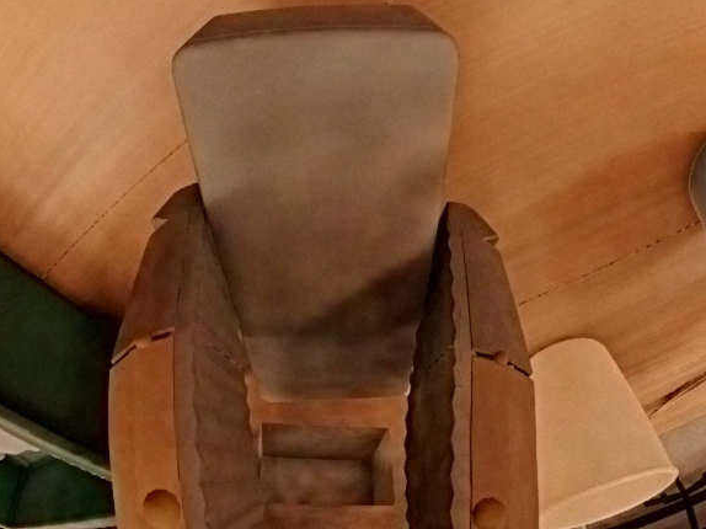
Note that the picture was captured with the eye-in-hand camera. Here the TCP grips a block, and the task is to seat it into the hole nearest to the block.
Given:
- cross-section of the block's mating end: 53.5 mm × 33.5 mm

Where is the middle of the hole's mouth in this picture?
(325, 464)

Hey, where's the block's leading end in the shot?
(333, 364)

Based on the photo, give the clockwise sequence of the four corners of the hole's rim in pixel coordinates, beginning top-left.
(260, 422), (388, 428), (395, 505), (254, 501)

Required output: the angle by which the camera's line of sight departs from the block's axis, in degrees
34 degrees

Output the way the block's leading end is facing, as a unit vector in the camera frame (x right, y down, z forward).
[0.05, 0.66, 0.75]

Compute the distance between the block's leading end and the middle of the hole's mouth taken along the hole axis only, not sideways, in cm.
2.8 cm

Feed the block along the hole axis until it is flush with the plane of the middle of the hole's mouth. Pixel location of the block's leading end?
(325, 401)

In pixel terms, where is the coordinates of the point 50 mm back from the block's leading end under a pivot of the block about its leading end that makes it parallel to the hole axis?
(353, 268)

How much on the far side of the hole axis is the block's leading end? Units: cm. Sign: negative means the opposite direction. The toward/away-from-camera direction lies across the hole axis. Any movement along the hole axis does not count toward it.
2.9

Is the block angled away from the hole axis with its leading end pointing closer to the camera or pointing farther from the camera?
Farther

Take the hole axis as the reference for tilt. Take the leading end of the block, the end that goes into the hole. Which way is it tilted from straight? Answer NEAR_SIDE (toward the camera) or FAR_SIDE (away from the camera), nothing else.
FAR_SIDE

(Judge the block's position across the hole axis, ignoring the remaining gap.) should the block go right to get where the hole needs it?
yes

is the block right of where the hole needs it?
no

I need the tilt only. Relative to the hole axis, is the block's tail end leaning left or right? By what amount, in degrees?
Left, 8 degrees

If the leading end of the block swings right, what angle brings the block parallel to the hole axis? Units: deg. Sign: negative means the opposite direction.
-8
